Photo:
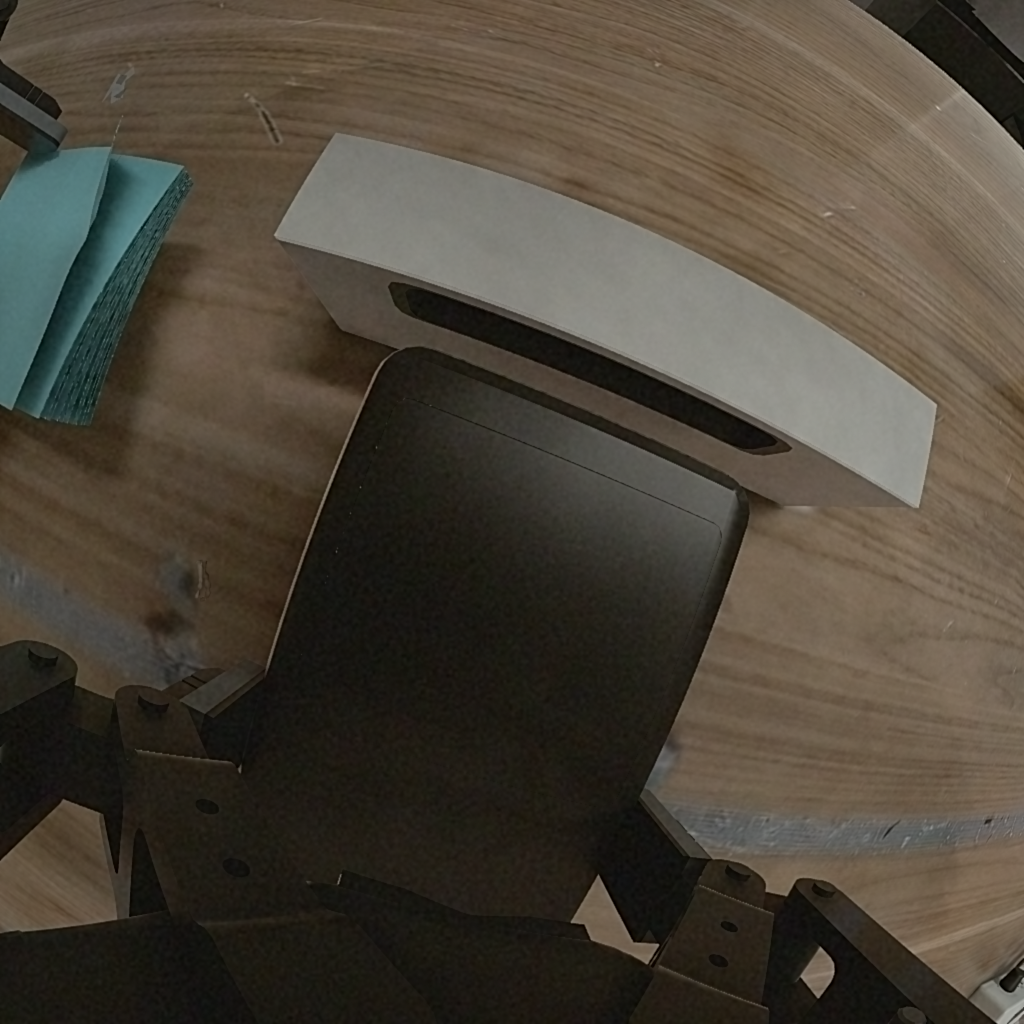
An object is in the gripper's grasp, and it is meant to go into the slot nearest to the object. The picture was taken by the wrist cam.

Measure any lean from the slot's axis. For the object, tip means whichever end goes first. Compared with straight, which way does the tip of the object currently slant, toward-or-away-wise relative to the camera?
Away from the camera
